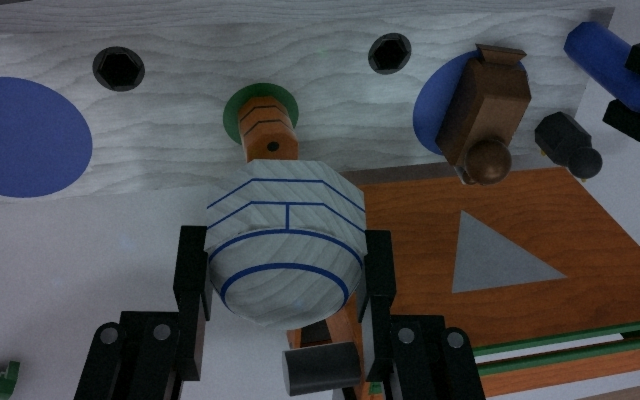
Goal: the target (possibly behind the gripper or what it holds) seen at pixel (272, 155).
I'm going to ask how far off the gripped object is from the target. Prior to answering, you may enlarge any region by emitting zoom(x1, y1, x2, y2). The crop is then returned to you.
zoom(150, 60, 490, 400)
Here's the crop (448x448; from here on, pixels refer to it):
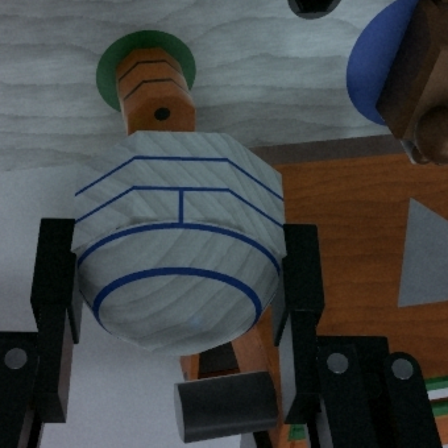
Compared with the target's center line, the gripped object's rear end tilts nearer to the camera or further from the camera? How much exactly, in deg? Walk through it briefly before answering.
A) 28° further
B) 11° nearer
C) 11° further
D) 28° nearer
If it were straight, the gripped object would be seen about 42° from end-on
It's seen about 53° from end-on
Its rear end leans 53 - 42 = 11° further from the camera, so its leading end points nearer to the camera
Final answer: C
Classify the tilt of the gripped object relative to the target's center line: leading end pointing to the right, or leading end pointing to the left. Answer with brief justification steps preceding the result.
Leading end at (179, 195)
30 mm back along its center line: (177, 334)
If it were straight, that would be at (212, 310)
The difference has a component of 41.0 px to the left
At about 5.92 px/mm, that's 41.0 / 5.92 = 6.9 mm
Its rear end leans asin(6.9 / 30) = 13° that way, so its leading end points to the right
Final answer: Right
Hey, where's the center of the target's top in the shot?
(161, 125)
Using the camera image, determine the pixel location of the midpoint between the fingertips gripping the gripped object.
(178, 246)
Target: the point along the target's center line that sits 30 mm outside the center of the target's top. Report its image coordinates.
(188, 216)
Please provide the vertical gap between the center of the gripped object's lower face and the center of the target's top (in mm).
24.6
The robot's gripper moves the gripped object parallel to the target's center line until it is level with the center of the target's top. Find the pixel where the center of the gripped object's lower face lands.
(158, 123)
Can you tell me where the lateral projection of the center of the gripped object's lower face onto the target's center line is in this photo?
(182, 197)
